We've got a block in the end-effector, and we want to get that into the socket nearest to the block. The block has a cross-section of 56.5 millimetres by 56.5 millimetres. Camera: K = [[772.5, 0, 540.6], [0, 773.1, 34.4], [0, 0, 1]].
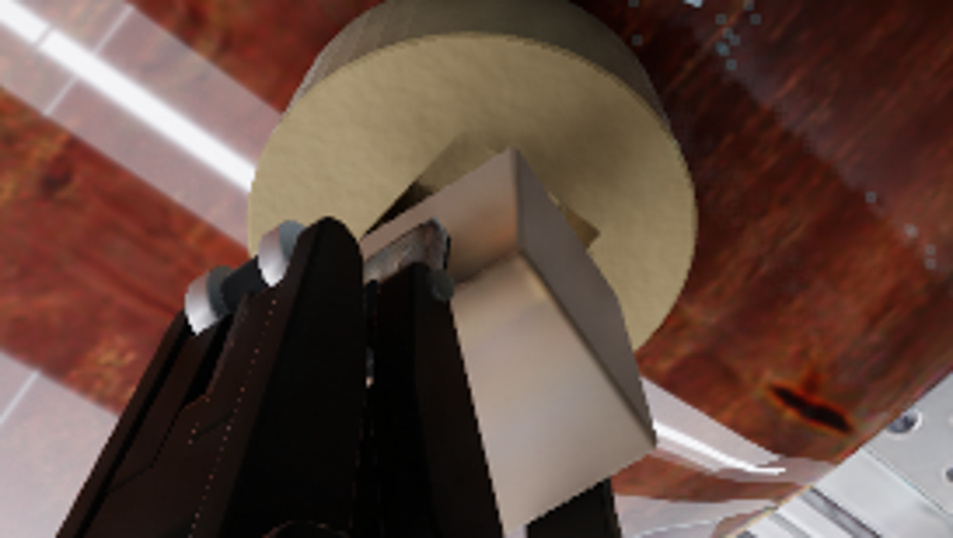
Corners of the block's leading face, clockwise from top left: [343, 248], [515, 142], [619, 298], [455, 395]
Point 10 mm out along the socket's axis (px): [473, 262]
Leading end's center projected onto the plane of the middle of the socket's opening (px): [486, 219]

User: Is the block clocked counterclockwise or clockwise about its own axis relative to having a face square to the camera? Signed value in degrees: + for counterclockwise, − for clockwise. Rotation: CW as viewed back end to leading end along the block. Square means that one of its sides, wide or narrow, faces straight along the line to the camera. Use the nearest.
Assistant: +34.4

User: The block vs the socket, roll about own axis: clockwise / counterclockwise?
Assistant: Clockwise
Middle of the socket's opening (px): [475, 242]
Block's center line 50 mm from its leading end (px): [480, 391]
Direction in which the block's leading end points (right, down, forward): [-0.06, -0.22, 0.97]

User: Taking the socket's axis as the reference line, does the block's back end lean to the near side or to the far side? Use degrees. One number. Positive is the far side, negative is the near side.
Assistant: -8.7

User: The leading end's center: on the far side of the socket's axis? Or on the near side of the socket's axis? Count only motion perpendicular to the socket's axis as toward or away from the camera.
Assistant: Near side
